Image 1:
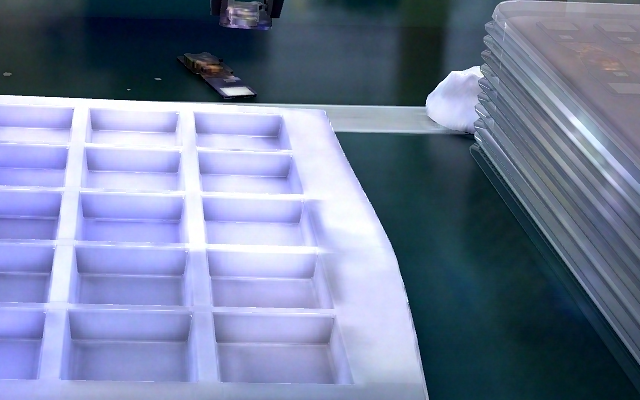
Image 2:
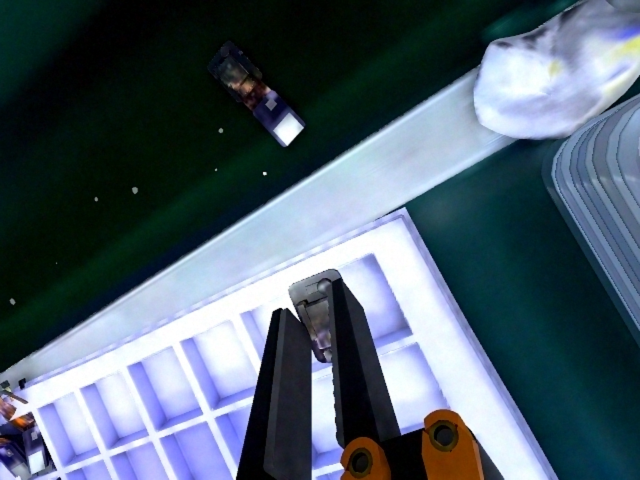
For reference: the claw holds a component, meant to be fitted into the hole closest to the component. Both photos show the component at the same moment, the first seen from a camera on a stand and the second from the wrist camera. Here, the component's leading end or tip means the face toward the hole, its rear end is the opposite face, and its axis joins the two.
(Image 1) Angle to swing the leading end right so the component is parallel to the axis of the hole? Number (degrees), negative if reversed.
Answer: 1
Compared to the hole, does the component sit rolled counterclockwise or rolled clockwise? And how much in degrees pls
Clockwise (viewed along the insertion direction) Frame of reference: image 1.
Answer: 4 degrees clockwise
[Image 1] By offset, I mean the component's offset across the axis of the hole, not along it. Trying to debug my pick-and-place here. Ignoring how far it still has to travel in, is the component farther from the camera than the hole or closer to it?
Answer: Farther
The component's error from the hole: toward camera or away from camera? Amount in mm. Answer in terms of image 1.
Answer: Away from camera, 12 mm.
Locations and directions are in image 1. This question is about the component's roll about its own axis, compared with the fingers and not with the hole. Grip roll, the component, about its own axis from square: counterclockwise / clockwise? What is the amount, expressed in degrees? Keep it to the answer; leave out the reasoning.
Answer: 5 degrees clockwise
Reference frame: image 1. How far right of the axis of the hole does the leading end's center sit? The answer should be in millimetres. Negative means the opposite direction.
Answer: -1
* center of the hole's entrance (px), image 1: (241, 129)
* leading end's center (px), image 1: (245, 17)
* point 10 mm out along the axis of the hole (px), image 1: (242, 110)
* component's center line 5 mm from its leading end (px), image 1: (246, 7)
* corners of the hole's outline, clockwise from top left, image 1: (192, 110), (282, 114), (291, 149), (196, 146)
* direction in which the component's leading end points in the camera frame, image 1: [-0.09, 0.92, 0.39]
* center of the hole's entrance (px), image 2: (357, 307)
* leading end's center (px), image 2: (328, 316)
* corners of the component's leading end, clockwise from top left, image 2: (286, 285), (337, 265), (371, 347), (319, 364)
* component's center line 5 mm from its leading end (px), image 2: (325, 319)
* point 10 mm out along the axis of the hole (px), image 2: (355, 311)
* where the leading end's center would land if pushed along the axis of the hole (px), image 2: (348, 289)
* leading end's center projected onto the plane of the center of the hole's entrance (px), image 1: (239, 121)
